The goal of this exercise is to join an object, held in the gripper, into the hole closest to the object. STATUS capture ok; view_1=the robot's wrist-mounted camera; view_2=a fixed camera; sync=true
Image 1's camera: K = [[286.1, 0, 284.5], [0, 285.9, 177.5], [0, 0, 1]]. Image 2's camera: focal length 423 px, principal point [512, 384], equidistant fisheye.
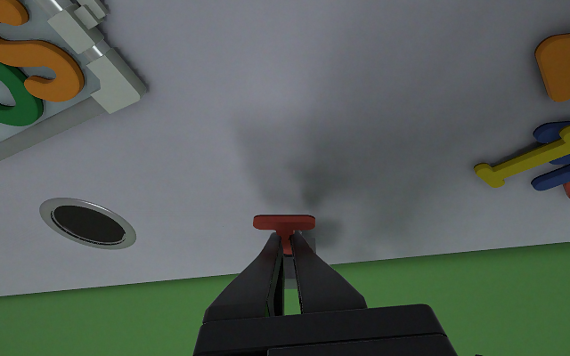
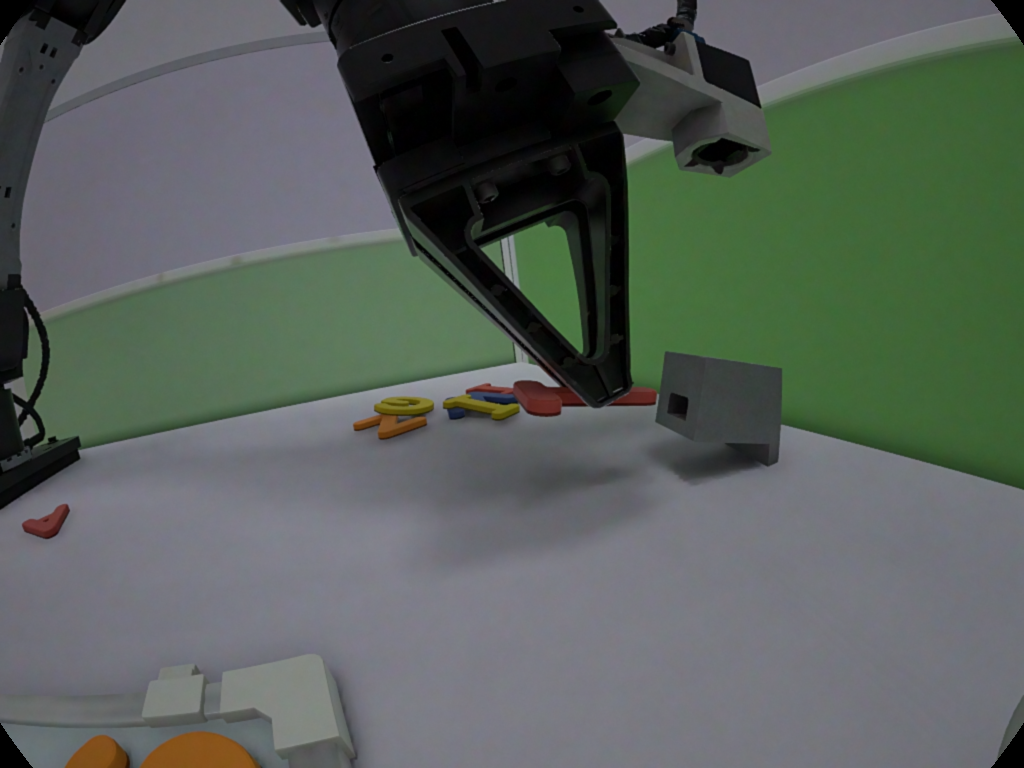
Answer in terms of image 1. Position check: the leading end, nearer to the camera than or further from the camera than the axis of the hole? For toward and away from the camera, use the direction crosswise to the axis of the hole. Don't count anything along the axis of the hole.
Nearer
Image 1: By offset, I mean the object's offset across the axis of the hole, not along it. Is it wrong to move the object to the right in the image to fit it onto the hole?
No
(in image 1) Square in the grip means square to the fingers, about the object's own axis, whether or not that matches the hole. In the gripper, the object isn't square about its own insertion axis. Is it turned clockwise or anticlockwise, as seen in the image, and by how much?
clockwise, 6.8°
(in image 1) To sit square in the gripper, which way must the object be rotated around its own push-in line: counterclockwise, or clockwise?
It must be rotated counterclockwise, by 6.8 degrees.
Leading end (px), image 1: [289, 251]
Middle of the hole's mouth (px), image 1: [293, 251]
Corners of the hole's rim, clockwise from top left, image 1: [283, 245], [303, 245], [303, 256], [283, 257]
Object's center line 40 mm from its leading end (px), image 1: [283, 221]
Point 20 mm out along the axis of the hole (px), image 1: [291, 241]
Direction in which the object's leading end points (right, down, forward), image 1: [0.09, 0.58, 0.81]
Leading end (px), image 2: [655, 395]
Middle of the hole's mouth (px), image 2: [677, 405]
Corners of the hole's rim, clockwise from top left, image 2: [670, 391], [689, 398], [685, 421], [667, 413]
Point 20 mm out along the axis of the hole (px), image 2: [624, 401]
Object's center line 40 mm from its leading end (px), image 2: [532, 396]
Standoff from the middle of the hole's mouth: 10 mm
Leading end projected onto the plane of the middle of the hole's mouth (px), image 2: [682, 398]
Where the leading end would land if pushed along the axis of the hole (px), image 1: [290, 256]
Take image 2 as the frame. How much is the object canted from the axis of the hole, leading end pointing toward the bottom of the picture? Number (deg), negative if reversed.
-4.6
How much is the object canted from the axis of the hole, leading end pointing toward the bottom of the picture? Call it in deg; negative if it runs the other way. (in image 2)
-4.6
